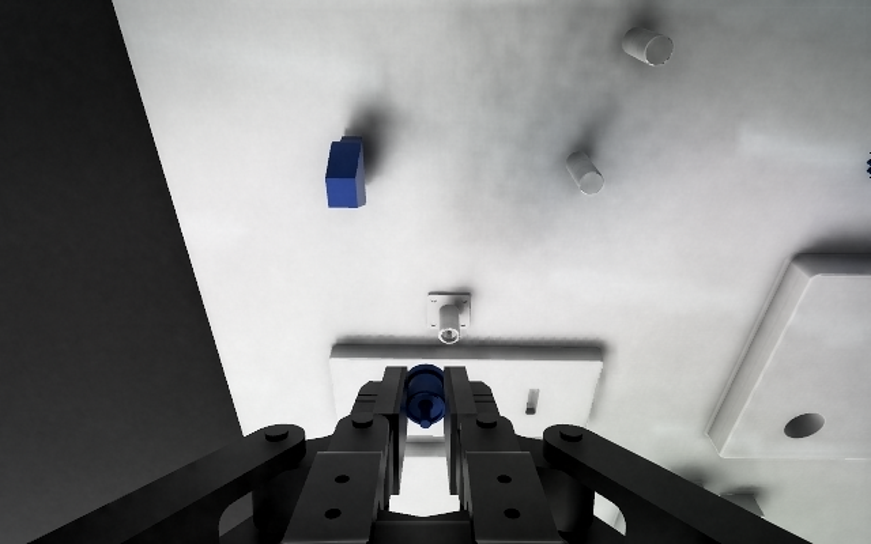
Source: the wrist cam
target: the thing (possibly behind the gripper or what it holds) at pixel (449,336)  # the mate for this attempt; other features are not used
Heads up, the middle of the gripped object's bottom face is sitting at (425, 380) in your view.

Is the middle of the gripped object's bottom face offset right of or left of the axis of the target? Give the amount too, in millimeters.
Left, 8.6 mm
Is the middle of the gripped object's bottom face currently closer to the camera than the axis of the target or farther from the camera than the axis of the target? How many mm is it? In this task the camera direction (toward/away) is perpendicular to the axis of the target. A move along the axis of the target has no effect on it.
Closer, 3.2 mm
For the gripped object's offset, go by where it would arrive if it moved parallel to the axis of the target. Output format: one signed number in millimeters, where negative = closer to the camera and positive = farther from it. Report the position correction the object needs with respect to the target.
3.2
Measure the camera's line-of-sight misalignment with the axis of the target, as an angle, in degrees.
40 degrees
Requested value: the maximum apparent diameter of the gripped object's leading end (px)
42 px
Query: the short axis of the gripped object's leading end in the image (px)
35 px
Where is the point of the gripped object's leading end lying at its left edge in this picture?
(404, 381)
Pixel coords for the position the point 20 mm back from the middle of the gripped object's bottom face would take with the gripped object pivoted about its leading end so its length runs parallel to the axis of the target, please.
(424, 429)
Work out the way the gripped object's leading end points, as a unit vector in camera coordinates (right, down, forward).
[-0.02, -0.39, 0.92]
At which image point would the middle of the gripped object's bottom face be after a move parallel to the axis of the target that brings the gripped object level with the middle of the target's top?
(427, 329)
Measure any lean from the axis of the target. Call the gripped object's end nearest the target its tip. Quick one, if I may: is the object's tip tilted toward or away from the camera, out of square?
Away
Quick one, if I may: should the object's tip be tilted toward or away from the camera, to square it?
Toward
